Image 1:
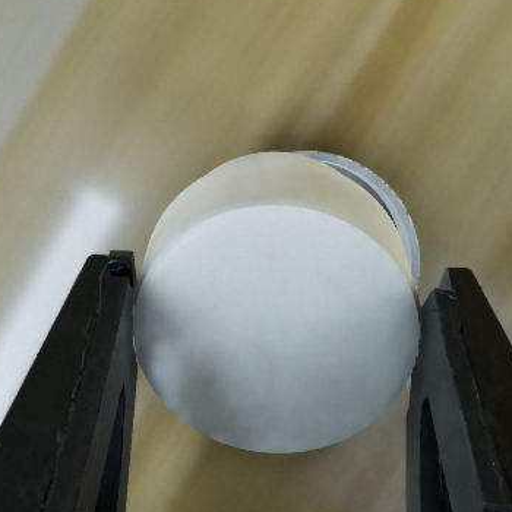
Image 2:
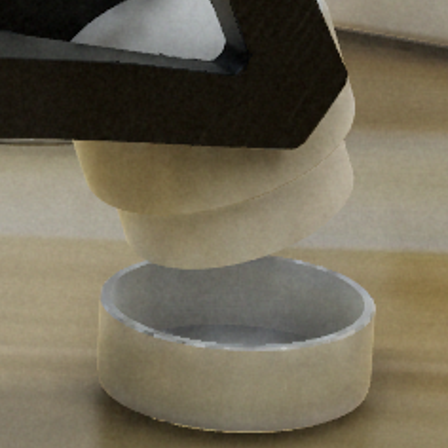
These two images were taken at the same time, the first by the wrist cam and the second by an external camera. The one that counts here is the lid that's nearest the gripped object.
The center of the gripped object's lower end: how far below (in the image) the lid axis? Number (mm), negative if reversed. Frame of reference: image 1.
-2.9
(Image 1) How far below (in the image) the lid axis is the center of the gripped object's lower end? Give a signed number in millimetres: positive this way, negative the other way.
-2.9
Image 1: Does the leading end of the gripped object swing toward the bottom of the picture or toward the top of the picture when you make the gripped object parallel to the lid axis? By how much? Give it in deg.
Down, 20.2 degrees
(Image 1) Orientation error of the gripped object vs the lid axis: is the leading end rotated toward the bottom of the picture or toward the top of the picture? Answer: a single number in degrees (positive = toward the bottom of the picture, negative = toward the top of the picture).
-20.2
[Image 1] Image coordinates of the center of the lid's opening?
(306, 262)
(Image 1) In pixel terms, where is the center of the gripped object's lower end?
(273, 249)
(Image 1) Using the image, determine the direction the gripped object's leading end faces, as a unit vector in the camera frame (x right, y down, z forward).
[0.11, -0.37, 0.92]
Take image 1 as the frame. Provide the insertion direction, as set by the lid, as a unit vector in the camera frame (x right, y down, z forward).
[0.09, -0.03, 1.00]
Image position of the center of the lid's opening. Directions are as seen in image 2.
(237, 298)
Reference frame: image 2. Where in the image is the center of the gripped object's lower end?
(239, 204)
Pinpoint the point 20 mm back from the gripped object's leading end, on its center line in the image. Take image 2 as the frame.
(196, 64)
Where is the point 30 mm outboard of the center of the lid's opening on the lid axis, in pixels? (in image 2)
(249, 63)
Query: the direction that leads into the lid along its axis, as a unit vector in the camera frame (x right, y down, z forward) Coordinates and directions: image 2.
[-0.03, 0.94, 0.34]
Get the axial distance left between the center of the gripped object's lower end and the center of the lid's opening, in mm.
10.1 mm
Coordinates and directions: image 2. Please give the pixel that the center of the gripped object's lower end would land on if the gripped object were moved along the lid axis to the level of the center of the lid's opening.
(234, 281)
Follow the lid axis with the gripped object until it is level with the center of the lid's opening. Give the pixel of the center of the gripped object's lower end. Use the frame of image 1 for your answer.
(272, 243)
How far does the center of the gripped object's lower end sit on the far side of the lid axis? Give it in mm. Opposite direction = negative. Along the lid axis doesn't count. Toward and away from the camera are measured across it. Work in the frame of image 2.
5.9
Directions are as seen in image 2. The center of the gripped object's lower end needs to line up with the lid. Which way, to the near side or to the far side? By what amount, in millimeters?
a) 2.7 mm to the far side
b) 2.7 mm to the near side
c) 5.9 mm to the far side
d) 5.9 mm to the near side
d
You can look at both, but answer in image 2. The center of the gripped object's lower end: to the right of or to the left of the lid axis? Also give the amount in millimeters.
Left, 0.4 mm
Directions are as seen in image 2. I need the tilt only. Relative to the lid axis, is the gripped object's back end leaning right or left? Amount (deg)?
Left, 17.4 degrees
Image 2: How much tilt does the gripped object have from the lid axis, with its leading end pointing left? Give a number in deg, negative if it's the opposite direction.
-17.4
